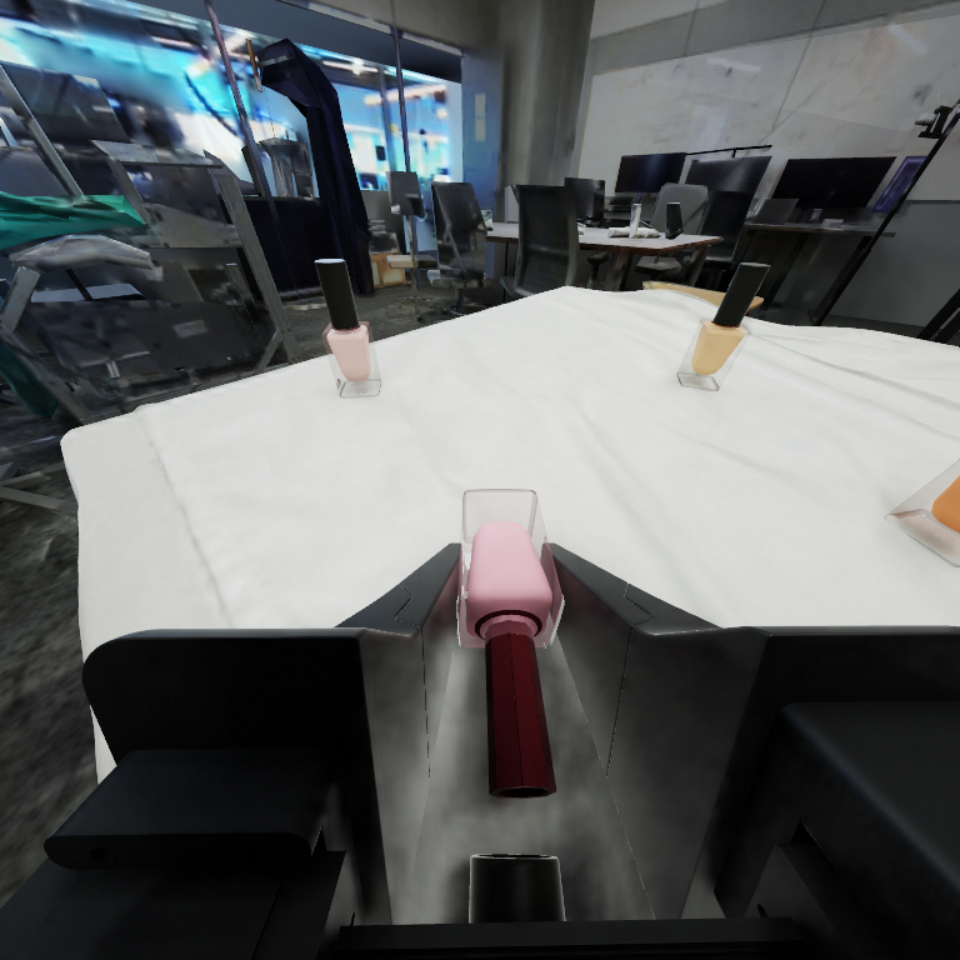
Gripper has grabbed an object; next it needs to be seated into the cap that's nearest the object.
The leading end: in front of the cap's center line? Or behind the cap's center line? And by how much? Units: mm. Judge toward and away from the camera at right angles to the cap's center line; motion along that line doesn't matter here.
Hard to tell from this view: probably between 17 mm in front and 2 mm behind. A closer look or another angle would help.
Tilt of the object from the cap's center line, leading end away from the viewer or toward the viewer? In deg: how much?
Toward, 4°
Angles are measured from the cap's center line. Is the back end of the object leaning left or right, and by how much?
Left, 2°
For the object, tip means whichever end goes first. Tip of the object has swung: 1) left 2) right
2
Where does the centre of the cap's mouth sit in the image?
(514, 856)
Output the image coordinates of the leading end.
(522, 793)
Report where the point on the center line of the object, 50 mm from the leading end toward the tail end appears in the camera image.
(503, 572)
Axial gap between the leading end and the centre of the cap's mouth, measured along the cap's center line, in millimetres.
8 mm
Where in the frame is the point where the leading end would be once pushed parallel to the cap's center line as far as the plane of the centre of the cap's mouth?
(527, 859)
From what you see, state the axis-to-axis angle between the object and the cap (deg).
5°
